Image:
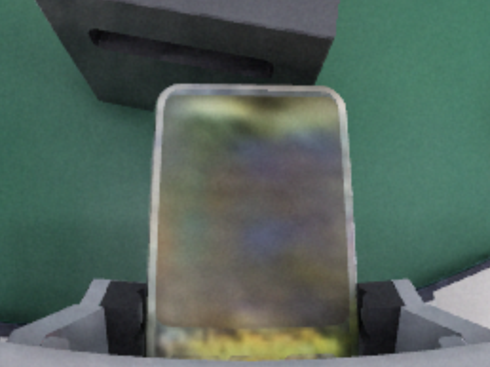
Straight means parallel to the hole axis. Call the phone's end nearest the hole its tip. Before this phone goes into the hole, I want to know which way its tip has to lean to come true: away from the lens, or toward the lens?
Toward the lens

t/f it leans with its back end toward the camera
true

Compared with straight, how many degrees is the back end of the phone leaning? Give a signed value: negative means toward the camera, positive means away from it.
-6°

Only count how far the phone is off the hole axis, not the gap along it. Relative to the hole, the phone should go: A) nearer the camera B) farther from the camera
B

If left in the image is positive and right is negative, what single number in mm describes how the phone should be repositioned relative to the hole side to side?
+23.6 mm

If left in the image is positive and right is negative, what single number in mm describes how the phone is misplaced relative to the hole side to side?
-23.6 mm

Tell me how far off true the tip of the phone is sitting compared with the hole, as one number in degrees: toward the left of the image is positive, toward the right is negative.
10°

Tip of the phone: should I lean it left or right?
Right.

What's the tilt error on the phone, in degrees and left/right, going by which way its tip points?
10° left
